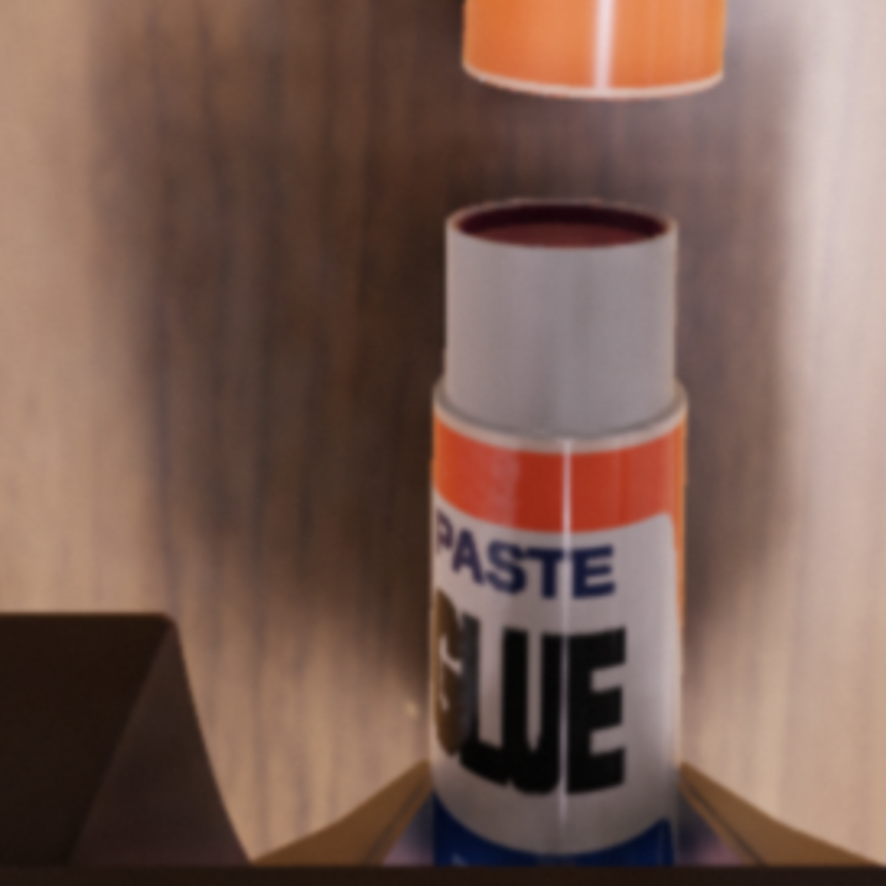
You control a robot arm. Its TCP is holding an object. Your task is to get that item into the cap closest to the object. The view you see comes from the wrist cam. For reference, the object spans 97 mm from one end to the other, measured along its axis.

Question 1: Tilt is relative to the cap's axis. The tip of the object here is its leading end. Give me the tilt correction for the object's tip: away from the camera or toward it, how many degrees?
Toward the camera, 6°

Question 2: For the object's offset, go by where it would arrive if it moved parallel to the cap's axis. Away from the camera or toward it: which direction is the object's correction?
Away from the camera.

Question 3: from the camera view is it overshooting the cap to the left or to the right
to the left

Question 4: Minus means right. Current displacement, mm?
2.7 mm

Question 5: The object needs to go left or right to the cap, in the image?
Right
